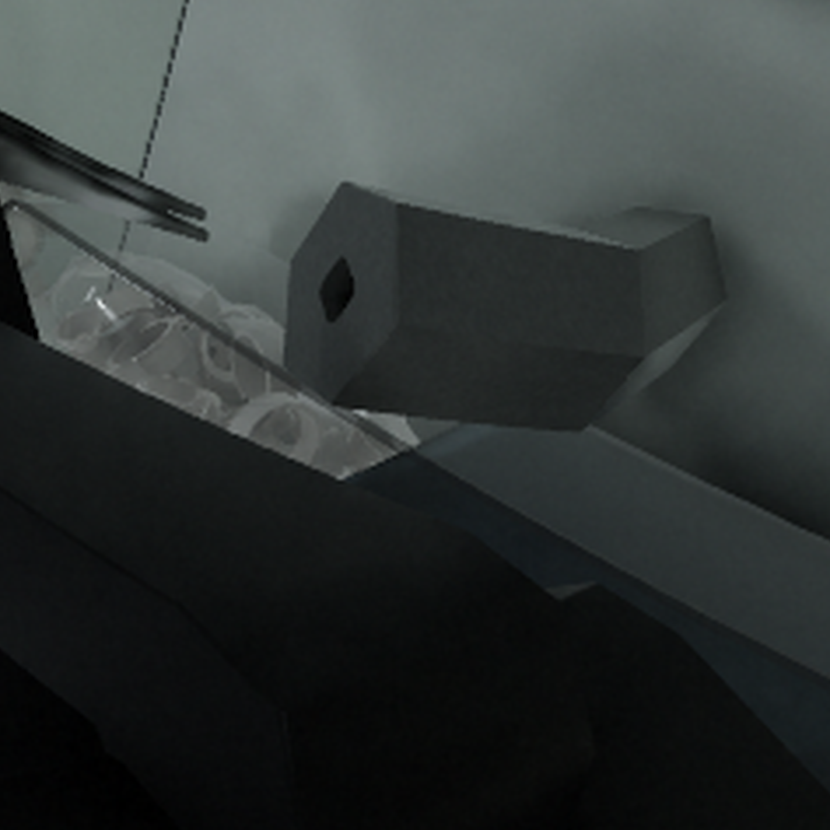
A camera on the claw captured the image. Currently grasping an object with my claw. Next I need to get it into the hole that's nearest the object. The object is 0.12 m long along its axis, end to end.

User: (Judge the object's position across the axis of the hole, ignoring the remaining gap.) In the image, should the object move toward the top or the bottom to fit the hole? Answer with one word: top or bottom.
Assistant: bottom
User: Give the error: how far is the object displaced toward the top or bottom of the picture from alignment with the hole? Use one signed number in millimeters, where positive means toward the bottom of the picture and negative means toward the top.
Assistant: -5.4 mm
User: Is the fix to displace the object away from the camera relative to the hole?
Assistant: No
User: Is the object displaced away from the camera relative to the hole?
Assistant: Yes
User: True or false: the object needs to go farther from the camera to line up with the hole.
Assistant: False
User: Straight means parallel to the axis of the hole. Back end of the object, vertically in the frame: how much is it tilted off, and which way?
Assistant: 6.9°, up
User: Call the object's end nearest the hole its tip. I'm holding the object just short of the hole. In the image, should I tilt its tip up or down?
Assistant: Up
